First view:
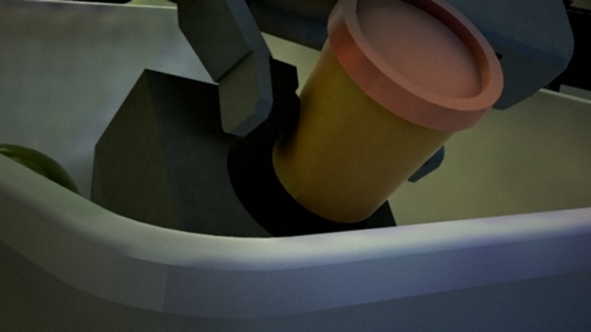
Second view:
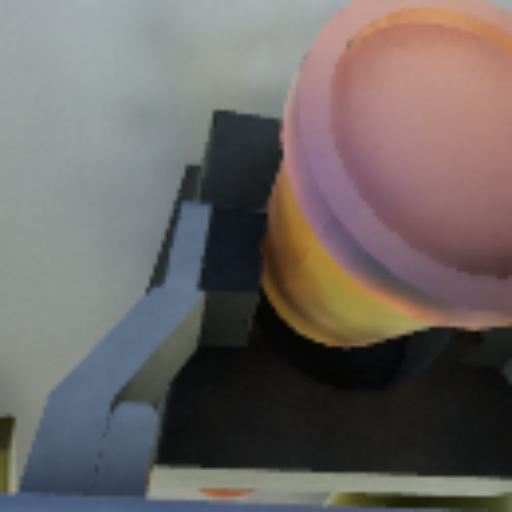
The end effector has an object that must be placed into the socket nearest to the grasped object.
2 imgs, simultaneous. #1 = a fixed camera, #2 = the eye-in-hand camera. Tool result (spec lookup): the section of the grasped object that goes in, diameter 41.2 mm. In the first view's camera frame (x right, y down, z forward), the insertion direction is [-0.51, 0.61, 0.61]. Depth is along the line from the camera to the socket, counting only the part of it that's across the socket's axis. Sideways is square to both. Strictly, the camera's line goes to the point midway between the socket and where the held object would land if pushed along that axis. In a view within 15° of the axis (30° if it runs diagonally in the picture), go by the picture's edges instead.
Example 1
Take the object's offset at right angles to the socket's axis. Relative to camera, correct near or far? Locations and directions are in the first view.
Near
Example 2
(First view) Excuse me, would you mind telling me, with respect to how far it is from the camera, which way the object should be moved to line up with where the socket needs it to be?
Nearer the camera
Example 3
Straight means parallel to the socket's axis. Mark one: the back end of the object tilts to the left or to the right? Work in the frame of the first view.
left
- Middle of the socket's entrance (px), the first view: [298, 188]
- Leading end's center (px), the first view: [325, 175]
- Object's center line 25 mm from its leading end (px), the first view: [368, 117]
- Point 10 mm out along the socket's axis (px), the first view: [316, 167]
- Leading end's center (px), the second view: [342, 254]
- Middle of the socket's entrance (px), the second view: [357, 267]
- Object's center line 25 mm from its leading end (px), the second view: [389, 206]
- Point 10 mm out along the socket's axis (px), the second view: [371, 250]
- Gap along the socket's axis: 7.2 mm
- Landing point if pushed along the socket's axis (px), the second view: [332, 266]
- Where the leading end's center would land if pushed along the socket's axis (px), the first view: [313, 190]
